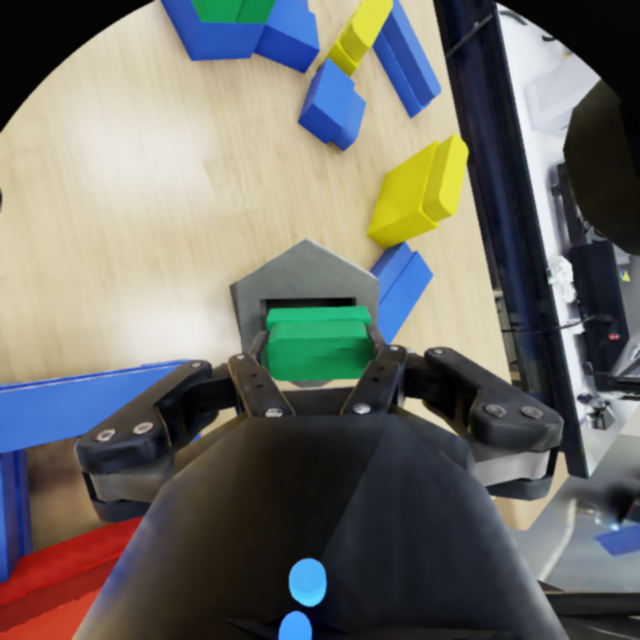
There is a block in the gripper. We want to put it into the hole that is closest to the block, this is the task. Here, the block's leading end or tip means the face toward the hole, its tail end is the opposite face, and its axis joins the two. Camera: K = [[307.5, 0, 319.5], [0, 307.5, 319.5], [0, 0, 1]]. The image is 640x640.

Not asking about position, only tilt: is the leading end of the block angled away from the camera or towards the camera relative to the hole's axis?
towards
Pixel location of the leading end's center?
(318, 328)
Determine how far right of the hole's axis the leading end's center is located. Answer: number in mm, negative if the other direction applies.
7.0
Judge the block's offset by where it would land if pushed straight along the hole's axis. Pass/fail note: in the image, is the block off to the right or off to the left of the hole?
Off to the right
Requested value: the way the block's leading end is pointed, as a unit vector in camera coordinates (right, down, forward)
[-0.02, -0.41, 0.91]
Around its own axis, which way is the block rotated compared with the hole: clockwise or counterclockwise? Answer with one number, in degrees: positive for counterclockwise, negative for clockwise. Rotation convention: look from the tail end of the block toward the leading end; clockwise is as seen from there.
0
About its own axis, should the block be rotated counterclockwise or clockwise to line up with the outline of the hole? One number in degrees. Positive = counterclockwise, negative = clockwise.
0
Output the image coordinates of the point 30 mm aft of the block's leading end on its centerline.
(319, 351)
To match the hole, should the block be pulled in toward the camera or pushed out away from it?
Pulled in
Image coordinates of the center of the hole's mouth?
(308, 321)
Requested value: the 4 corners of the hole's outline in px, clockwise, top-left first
(259, 299), (356, 297), (355, 343), (262, 345)
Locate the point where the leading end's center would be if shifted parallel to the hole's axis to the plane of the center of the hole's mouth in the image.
(318, 325)
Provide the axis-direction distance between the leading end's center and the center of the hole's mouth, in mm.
6.7 mm
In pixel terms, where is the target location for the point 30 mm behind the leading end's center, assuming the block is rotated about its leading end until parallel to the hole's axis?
(319, 345)
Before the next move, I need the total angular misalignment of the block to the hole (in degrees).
7 deg
